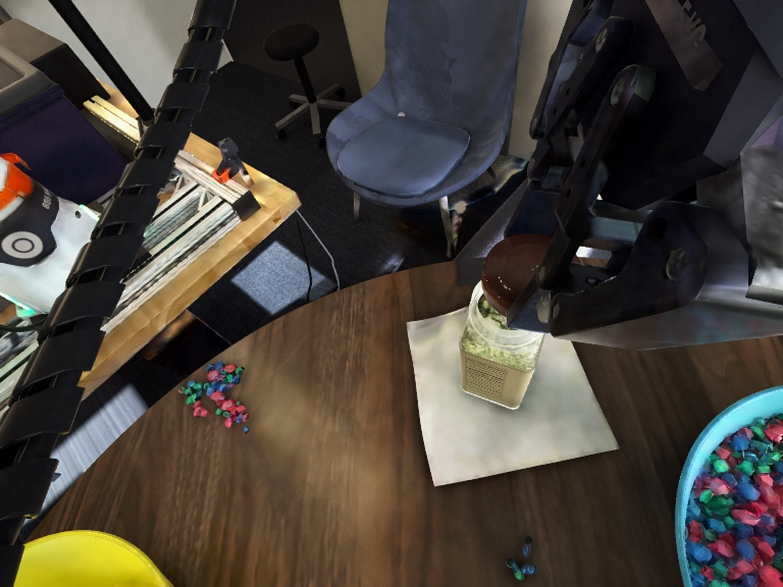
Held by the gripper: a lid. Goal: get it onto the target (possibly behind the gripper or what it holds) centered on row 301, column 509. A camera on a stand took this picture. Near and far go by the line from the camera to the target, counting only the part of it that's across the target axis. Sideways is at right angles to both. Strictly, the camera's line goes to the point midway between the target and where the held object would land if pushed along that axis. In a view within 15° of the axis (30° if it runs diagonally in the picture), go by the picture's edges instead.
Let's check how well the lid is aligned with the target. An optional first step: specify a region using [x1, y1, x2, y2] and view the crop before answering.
[410, 170, 610, 370]
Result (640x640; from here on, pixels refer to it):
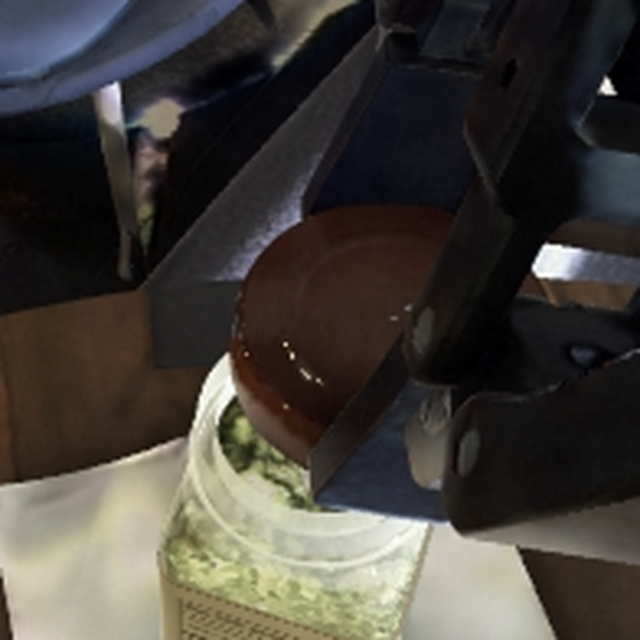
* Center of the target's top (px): [320, 421]
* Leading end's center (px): [379, 363]
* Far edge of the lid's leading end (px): [403, 248]
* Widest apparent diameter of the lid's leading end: 309 px
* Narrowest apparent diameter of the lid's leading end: 245 px
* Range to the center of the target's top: 19.6 cm
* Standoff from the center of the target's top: 5.4 mm
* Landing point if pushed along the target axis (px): [374, 381]
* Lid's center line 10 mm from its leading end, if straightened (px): [388, 325]

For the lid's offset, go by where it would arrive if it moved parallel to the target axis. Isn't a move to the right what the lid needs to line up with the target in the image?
No

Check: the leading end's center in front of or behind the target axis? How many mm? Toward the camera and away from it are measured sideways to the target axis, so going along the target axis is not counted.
9.2 mm behind
